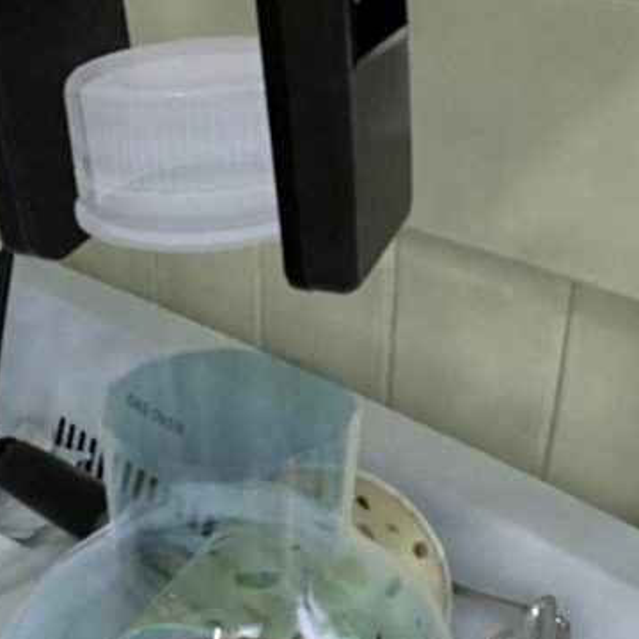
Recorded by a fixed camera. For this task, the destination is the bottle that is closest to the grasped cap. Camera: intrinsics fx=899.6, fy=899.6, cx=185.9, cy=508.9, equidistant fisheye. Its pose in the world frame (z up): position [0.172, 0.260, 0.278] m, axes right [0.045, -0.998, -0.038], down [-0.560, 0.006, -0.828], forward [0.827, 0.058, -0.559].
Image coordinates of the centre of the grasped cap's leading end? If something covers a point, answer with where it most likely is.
(212, 197)

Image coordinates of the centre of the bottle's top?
(228, 398)

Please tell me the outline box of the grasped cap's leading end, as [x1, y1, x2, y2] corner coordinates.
[77, 155, 348, 252]

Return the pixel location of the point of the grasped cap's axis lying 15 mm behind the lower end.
(199, 58)

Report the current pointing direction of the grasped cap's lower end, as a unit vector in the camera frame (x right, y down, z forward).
[0.10, 0.76, 0.64]

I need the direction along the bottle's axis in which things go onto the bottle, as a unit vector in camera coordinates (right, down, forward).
[0.04, 0.83, 0.56]

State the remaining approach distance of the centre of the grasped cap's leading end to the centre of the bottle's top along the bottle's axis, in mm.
15 mm

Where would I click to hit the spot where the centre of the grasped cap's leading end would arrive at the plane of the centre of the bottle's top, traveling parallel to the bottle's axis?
(216, 329)

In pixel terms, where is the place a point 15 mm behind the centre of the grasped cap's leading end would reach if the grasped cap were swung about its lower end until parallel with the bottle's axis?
(208, 55)

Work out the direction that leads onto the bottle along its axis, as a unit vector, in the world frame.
[0.00, 0.00, -1.00]

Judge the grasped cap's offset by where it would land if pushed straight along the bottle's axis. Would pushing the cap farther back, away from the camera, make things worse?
Yes

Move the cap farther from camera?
No

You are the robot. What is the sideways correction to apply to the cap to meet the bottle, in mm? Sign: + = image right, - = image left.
+1 mm

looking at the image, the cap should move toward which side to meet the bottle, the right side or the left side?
the right side

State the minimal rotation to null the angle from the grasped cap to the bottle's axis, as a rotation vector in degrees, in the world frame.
[3, 6, 0]

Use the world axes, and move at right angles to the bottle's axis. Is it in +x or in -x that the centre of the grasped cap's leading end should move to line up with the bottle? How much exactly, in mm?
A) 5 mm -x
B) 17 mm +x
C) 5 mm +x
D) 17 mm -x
D

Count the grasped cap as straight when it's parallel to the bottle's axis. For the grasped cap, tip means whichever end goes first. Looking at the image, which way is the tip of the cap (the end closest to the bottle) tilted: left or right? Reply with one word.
right

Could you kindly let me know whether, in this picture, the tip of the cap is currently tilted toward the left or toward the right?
The tip is tilted toward the right.

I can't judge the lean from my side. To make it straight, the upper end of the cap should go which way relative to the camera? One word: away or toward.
away

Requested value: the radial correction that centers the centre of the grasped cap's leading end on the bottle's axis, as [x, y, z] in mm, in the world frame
[-16.9, -1.4, 0.0]
